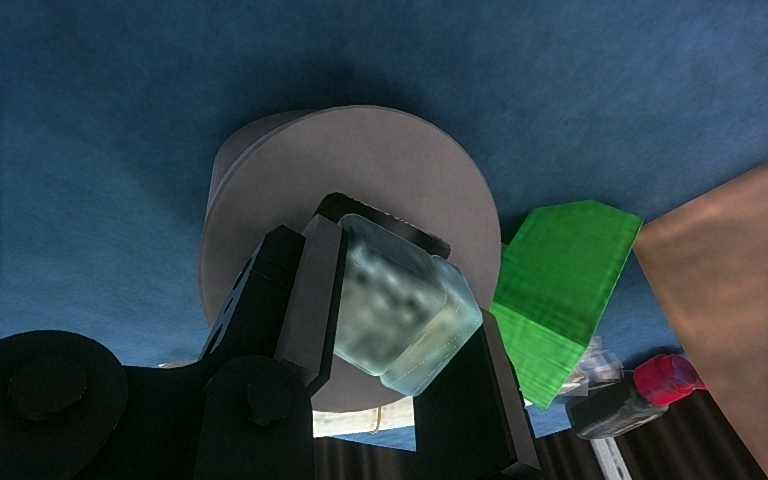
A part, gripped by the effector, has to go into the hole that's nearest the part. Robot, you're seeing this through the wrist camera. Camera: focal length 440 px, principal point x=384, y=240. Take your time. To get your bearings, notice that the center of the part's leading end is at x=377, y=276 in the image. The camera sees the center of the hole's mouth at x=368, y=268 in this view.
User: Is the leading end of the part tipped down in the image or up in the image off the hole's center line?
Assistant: Up
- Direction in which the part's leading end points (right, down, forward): [-0.12, -0.41, 0.90]
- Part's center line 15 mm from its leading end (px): x=385, y=311

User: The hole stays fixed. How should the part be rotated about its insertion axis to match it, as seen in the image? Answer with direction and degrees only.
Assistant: counterclockwise 3 degrees

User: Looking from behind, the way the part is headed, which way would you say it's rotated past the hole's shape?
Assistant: Clockwise.

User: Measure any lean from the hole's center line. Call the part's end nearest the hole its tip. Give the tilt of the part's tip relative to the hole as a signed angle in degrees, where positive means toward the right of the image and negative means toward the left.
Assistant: +12°

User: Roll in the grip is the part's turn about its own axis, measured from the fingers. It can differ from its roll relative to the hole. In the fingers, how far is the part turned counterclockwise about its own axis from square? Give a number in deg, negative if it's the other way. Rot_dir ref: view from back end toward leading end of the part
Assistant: -1

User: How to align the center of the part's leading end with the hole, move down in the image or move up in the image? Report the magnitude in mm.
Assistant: 0 mm
